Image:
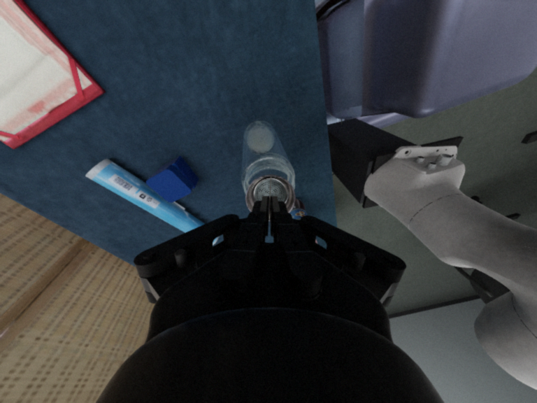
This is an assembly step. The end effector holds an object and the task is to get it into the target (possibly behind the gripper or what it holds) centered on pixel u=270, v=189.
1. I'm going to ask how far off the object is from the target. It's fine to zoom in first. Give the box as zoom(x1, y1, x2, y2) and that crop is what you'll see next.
zoom(210, 140, 310, 240)
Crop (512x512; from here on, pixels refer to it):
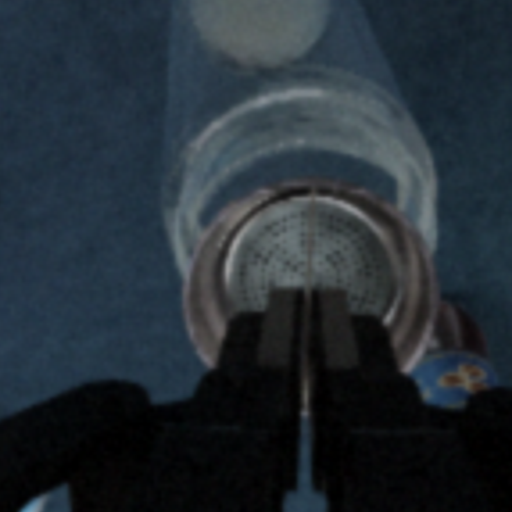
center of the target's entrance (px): [309, 255]
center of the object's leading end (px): [310, 279]
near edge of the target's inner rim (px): [288, 153]
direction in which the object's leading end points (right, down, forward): [0.00, -0.38, 0.92]
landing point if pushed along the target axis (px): [305, 255]
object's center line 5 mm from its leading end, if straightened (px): [312, 293]
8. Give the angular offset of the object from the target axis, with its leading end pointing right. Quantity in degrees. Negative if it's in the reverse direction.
3
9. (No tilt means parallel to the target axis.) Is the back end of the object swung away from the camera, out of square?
No
